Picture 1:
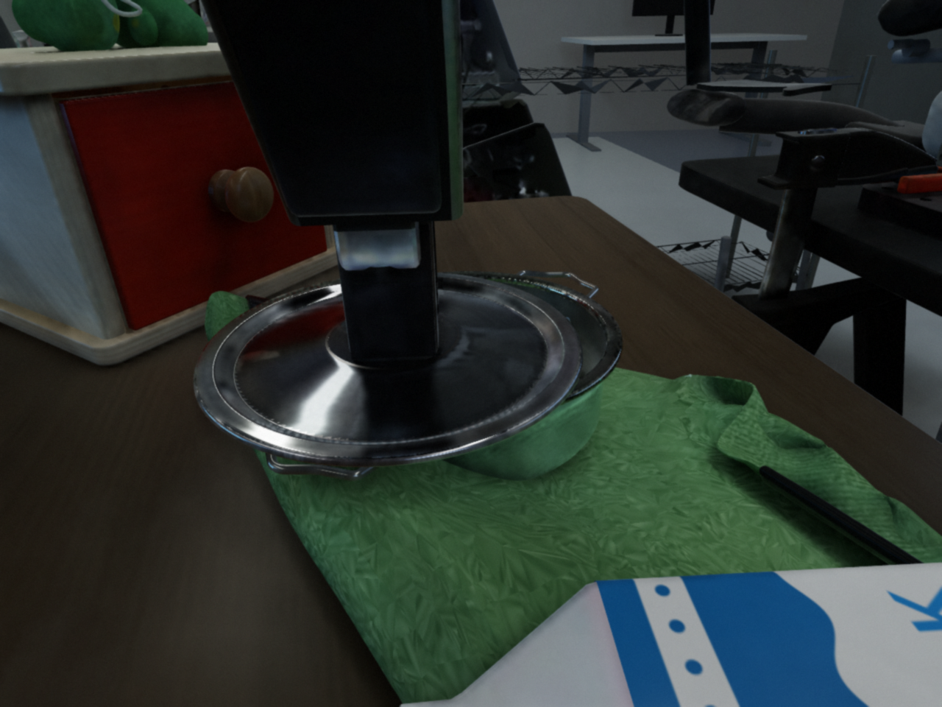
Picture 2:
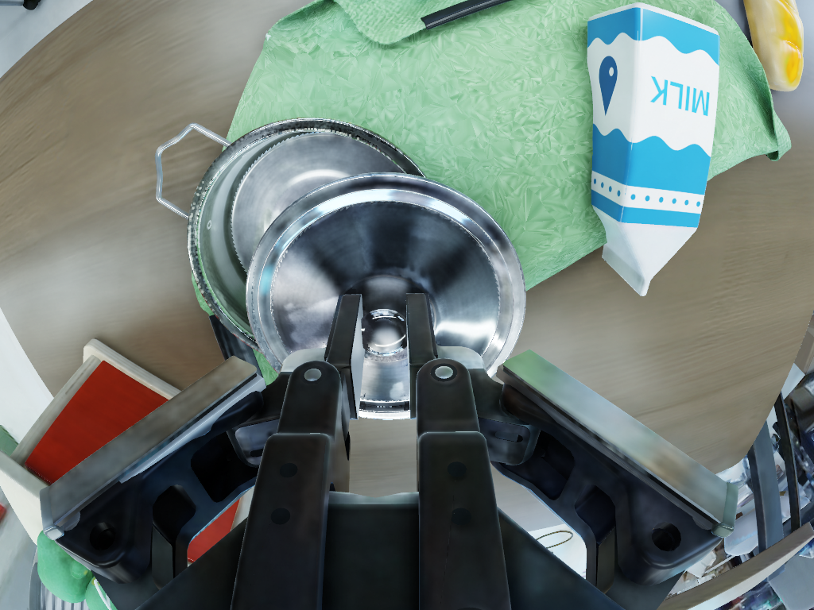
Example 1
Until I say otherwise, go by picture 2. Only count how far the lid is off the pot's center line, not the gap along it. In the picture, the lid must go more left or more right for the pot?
More left
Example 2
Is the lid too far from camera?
Yes
